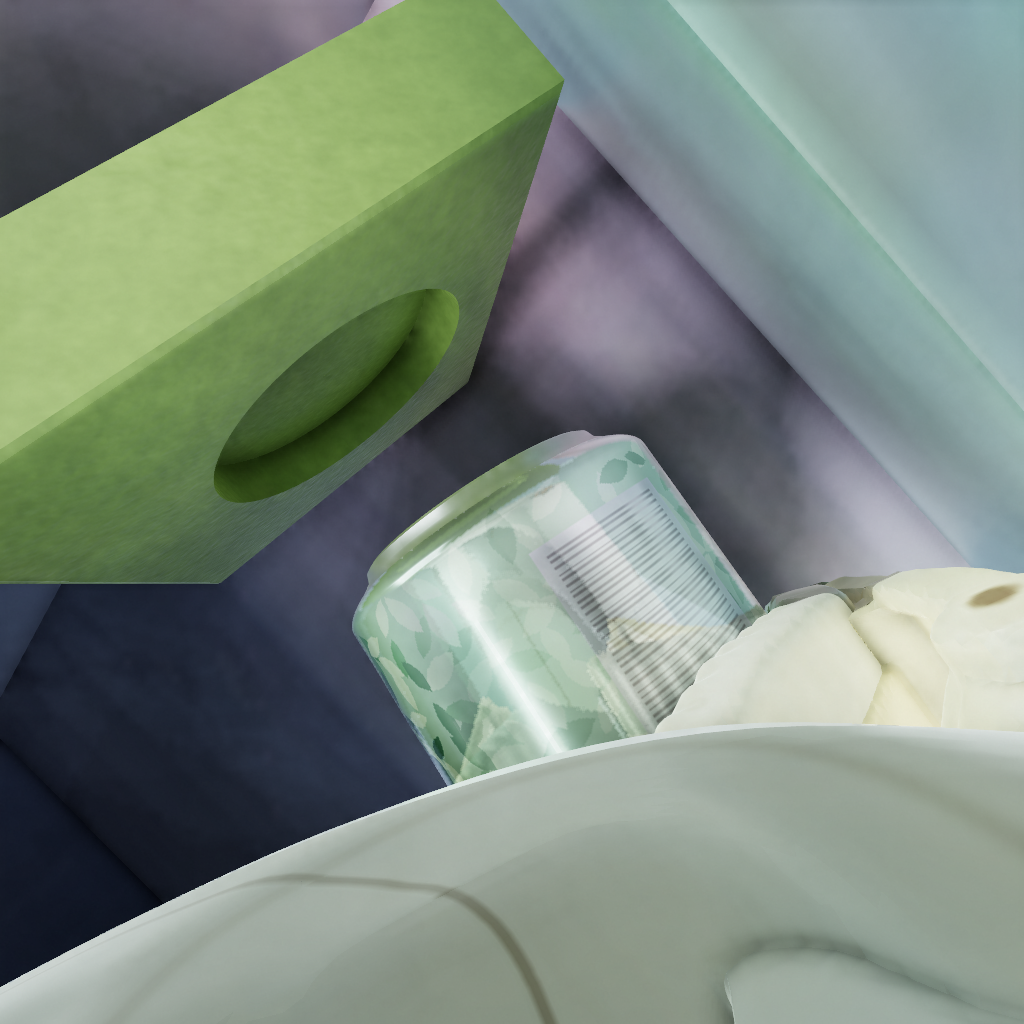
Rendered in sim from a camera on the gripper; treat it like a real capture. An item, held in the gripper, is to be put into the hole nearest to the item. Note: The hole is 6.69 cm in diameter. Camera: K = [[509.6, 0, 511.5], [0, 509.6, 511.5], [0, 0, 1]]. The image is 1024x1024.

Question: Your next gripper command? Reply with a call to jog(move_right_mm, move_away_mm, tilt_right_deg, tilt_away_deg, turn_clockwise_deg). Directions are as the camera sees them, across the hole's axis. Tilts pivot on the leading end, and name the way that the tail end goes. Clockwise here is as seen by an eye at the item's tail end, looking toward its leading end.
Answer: jog(-5.9, 16.0, 9, 8, 0)
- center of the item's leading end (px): (480, 505)
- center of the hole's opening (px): (350, 404)
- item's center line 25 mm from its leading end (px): (550, 611)
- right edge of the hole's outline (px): (459, 309)
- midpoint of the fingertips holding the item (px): (665, 736)
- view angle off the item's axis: 81°
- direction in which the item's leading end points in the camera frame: [-0.55, -0.83, 0.11]
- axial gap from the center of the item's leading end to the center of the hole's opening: 37.2 mm
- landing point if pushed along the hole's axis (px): (353, 365)
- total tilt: 12°
